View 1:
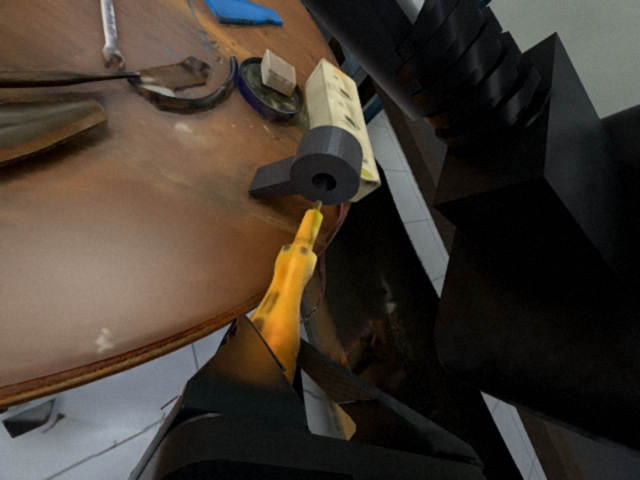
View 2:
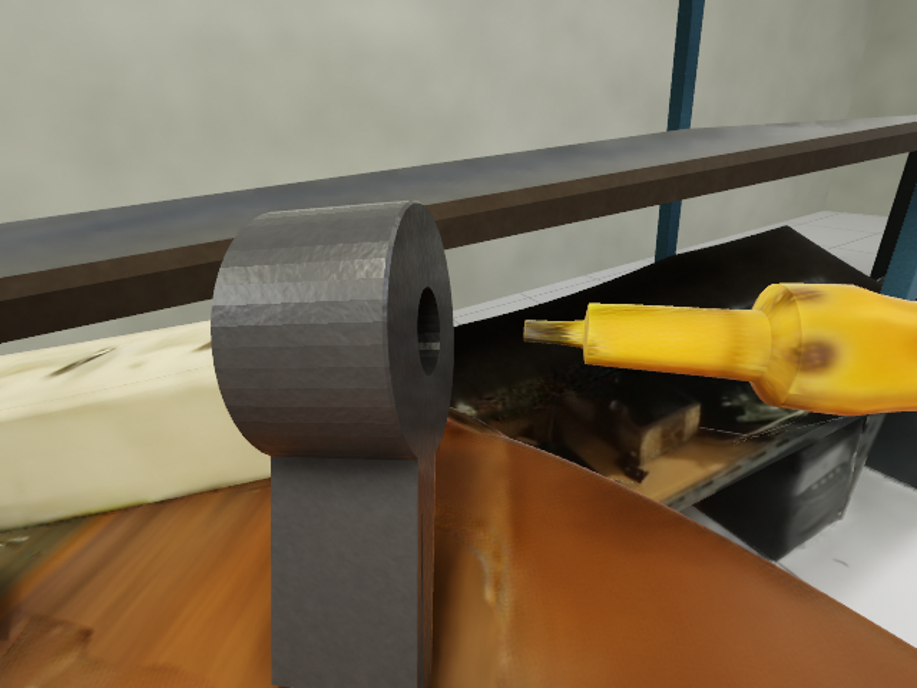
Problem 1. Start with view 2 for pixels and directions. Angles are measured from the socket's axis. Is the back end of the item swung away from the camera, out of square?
No

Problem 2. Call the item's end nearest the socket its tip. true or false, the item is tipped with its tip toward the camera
false

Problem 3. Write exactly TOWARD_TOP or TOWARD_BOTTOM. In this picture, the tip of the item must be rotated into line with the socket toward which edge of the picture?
TOWARD_BOTTOM
